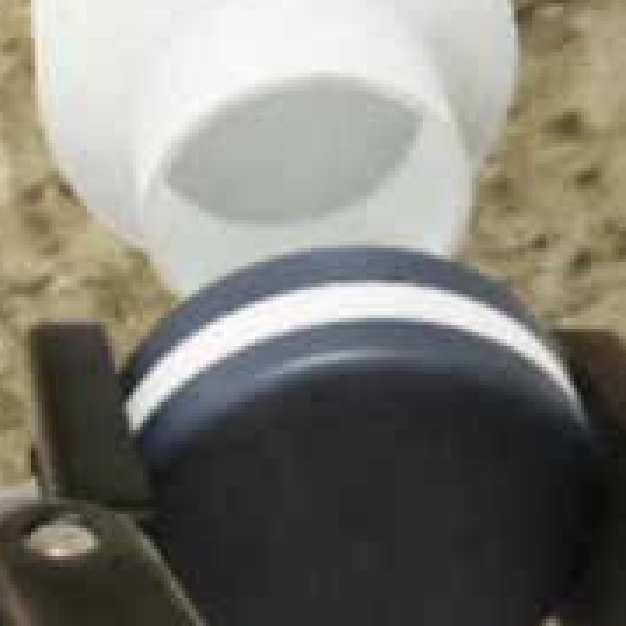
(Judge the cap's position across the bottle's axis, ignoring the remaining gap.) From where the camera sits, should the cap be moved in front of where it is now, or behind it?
in front

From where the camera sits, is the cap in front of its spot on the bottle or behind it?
behind

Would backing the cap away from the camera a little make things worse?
Yes

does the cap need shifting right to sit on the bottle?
yes
